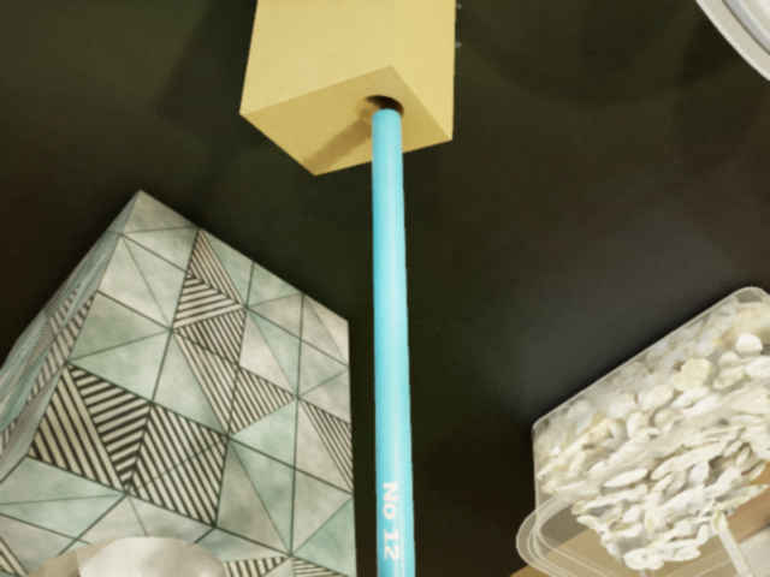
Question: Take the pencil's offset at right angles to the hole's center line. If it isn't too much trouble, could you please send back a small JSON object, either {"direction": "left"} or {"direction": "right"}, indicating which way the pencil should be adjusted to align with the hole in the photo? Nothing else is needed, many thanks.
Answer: {"direction": "left"}
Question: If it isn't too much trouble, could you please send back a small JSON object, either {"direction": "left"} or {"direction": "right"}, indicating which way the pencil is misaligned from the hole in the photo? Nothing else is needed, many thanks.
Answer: {"direction": "right"}
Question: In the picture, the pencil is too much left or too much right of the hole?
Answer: Too much right
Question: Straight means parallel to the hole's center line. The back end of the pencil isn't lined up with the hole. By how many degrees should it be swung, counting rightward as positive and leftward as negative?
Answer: -4.3°
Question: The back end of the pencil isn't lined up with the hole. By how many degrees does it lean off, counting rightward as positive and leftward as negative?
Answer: +4.3°
